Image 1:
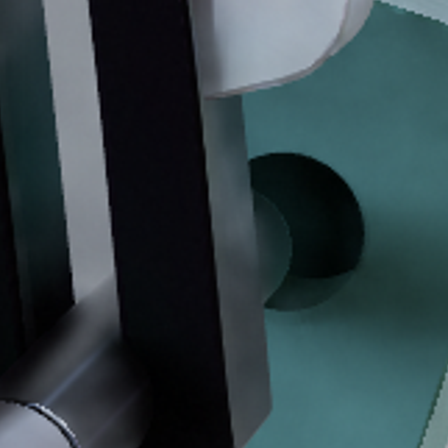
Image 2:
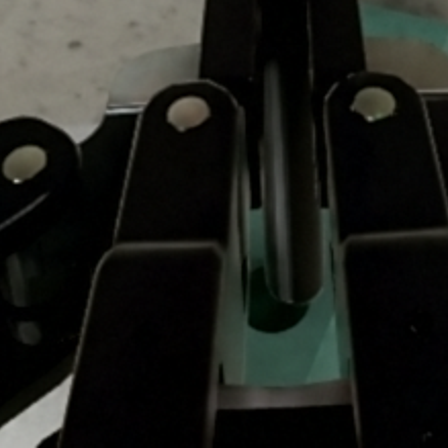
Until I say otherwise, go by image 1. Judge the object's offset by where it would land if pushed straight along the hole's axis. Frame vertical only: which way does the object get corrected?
Toward the top
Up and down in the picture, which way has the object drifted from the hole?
Down
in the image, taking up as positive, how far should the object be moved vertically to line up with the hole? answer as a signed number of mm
+0.7 mm
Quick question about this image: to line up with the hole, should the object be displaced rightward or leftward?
It should be displaced rightward.
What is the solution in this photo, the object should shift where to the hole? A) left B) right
B
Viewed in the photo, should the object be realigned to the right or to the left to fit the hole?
Right
